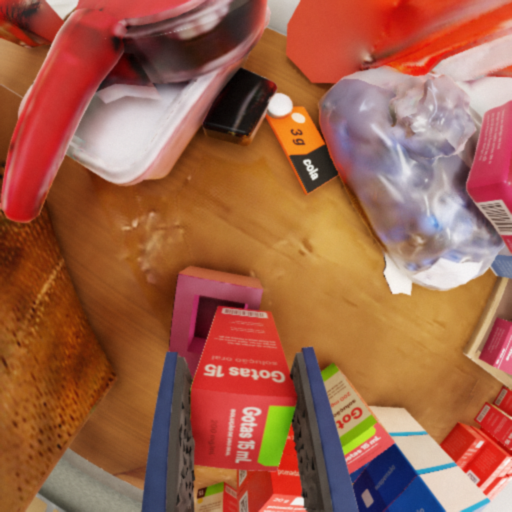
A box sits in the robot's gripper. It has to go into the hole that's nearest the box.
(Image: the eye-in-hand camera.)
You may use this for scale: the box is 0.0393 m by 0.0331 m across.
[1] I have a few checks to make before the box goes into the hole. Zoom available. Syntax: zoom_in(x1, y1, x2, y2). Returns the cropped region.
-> zoom_in(110, 282, 340, 512)
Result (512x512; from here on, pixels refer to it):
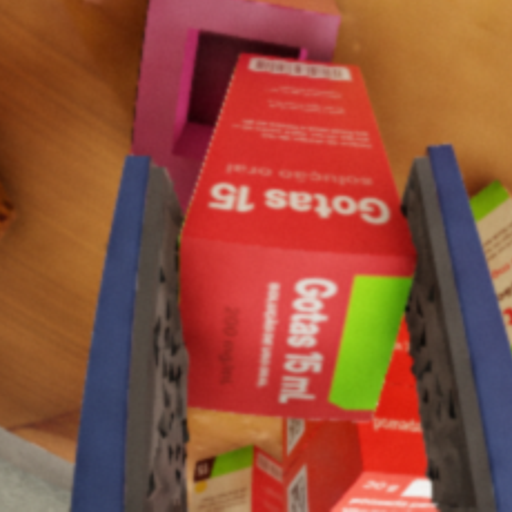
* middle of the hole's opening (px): (236, 104)

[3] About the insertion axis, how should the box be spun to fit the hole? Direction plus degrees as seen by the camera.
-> CW 4°
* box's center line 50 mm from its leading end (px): (289, 219)
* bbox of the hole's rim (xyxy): [171, 27, 307, 175]
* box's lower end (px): (292, 123)
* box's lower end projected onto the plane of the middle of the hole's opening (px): (292, 121)
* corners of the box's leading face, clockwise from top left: (240, 51), (359, 65), (340, 187), (229, 175)

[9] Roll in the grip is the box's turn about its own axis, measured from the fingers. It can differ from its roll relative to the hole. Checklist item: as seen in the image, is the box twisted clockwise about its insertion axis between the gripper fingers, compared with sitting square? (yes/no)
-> Yes

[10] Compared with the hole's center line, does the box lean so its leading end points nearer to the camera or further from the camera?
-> nearer
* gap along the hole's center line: 1.5 mm

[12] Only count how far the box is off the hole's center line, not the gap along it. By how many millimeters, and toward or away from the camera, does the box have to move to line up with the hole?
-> 3.1 mm toward the camera.

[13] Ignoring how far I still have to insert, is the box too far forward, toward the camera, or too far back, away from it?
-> It's too far back.

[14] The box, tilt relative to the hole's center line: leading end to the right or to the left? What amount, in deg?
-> right, 1°

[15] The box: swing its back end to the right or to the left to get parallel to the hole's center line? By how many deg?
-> right, 1°
